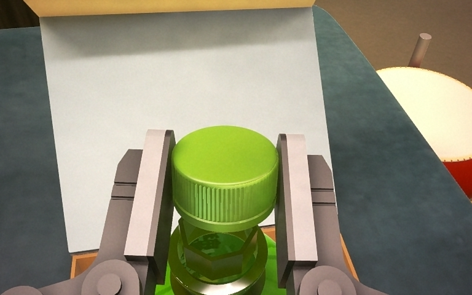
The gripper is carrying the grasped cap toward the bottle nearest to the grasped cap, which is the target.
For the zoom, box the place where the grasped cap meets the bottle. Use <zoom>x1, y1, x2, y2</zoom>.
<zoom>170, 105, 360, 295</zoom>
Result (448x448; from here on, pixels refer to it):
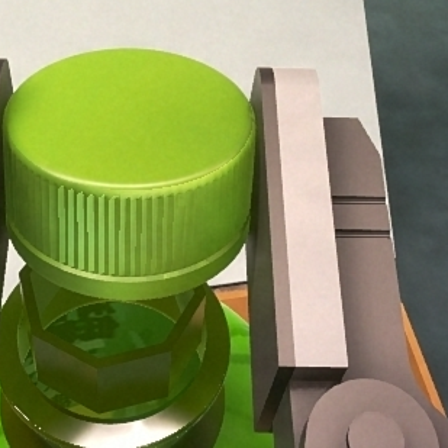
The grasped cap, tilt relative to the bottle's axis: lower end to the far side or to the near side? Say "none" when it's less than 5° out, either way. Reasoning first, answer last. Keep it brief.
Lower end at [128, 213]
10 mm back along its center line: [129, 149]
If it were straight, that would be at [129, 161]
The difference has a component of 13.7 px to the far side
At about 6.45 px/mm, that's 13.7 / 6.45 = 2.1 mm
Its upper end leans asin(2.1 / 10) = 12° that way, so its lower end points to the near side
=> Near side
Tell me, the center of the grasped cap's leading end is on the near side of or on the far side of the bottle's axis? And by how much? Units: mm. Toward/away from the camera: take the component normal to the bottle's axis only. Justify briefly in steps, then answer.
Lower end at [128, 213], bottle at [112, 283]
Gap along the axis ≈ 12.2 mm
Pushed straight on, it lands at [127, 268]
Its miss has a component of 14.8 px to the far side
Scale that way ≈ 6.37 px/mm
Offset = 14.8 / 6.37 = 2.3 mm
=> Far side, 2.3 mm
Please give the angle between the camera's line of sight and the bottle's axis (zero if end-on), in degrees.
33°
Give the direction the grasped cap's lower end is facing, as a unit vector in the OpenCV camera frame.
[-0.02, 0.83, 0.56]
